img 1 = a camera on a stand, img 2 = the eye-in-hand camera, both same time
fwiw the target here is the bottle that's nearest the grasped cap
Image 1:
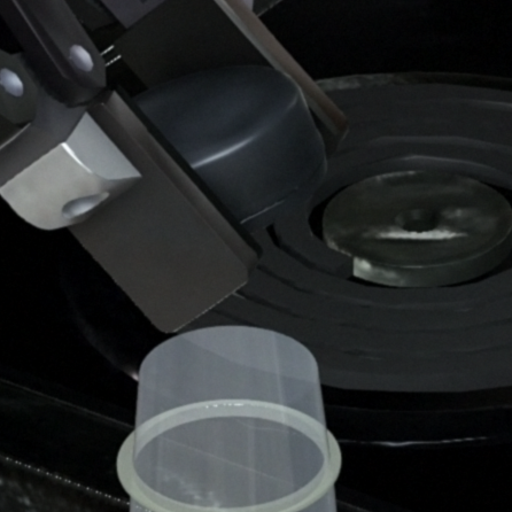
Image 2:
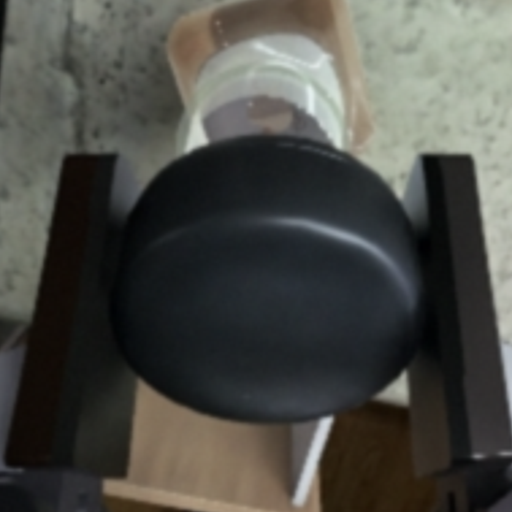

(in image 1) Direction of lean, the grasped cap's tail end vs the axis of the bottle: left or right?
left
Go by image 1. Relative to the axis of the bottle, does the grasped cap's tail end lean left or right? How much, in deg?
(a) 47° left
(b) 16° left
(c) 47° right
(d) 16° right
b
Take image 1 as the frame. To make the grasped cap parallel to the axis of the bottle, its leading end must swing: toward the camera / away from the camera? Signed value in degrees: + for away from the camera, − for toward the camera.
7
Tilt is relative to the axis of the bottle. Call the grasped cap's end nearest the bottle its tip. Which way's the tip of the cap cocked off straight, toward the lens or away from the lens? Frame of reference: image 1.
Toward
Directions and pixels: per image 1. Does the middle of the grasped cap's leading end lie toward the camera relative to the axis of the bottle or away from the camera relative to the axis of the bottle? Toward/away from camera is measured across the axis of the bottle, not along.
toward
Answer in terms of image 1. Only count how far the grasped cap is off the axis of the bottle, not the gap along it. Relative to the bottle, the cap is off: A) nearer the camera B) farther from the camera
A
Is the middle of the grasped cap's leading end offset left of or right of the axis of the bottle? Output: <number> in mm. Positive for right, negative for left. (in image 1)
-1
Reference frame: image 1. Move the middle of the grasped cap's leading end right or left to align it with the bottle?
right
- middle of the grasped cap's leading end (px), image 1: (215, 200)
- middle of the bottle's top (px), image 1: (228, 369)
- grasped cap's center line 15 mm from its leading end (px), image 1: (187, 120)
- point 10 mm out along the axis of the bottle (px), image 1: (226, 320)
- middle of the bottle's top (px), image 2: (261, 174)
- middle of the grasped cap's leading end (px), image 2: (271, 251)
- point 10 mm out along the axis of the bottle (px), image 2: (258, 191)
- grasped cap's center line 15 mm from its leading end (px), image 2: (267, 334)
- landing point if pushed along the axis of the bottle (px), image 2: (276, 175)
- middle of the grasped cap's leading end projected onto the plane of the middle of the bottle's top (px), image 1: (221, 378)
